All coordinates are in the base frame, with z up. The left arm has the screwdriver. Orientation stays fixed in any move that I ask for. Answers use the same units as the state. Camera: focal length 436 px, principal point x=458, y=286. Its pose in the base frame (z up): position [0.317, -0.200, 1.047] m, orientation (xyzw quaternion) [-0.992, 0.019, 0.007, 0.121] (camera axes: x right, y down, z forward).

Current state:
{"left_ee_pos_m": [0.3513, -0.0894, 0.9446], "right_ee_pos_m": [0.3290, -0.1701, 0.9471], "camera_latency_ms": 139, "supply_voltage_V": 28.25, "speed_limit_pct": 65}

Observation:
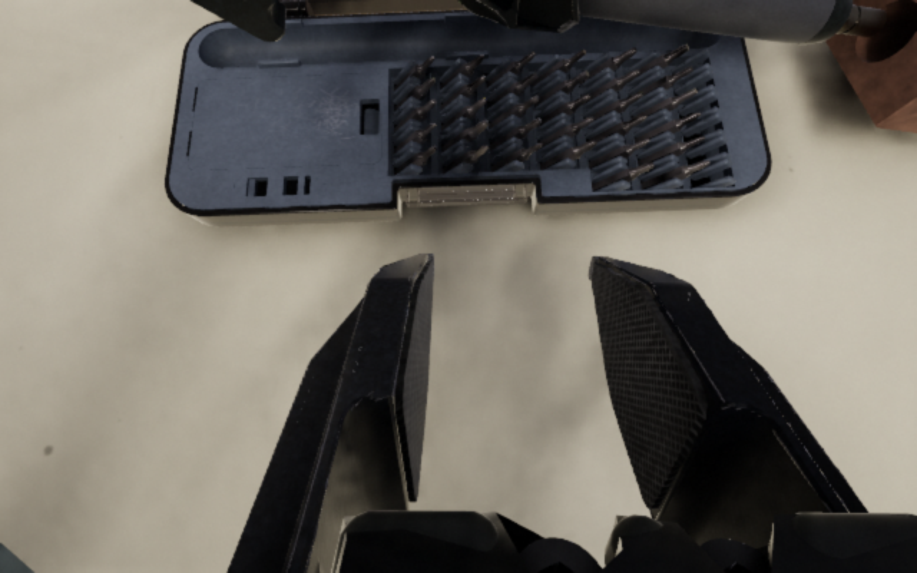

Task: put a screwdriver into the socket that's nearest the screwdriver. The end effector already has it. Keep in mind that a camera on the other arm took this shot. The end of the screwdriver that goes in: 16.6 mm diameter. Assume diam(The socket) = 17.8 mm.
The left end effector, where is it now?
[0.3513, -0.0894, 0.9446]
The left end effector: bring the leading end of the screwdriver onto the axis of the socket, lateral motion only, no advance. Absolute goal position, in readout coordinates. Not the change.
[0.3512, -0.0912, 0.9442]
